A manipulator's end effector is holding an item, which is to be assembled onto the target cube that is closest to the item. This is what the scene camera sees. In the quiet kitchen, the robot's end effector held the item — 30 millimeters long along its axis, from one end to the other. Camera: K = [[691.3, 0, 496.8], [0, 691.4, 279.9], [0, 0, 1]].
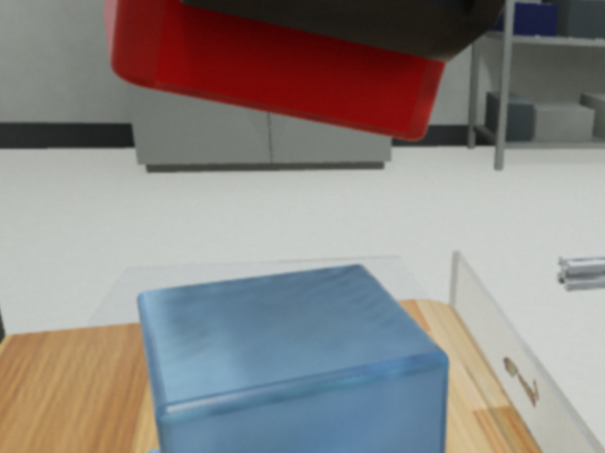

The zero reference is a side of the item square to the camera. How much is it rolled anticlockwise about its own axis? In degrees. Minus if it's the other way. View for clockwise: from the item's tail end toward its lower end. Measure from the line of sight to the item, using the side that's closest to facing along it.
13

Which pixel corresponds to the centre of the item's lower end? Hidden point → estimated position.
(260, 79)

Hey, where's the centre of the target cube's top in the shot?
(283, 319)

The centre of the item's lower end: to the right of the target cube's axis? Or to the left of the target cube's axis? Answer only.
Left

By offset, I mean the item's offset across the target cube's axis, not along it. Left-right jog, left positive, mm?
-1 mm

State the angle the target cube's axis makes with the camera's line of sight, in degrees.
64

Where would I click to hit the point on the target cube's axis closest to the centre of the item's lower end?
(270, 88)

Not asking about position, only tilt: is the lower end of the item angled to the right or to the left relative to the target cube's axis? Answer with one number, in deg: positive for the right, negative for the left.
-14

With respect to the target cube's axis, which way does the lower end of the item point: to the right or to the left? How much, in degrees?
14 deg left

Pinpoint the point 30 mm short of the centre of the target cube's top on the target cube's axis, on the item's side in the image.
(267, 39)

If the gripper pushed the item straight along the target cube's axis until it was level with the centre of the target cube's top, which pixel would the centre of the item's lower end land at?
(274, 295)

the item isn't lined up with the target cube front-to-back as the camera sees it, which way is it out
back, away from the camera

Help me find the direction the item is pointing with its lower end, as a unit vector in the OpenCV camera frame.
[-0.31, 0.88, 0.36]

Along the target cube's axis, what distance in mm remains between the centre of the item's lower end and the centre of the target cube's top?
25 mm
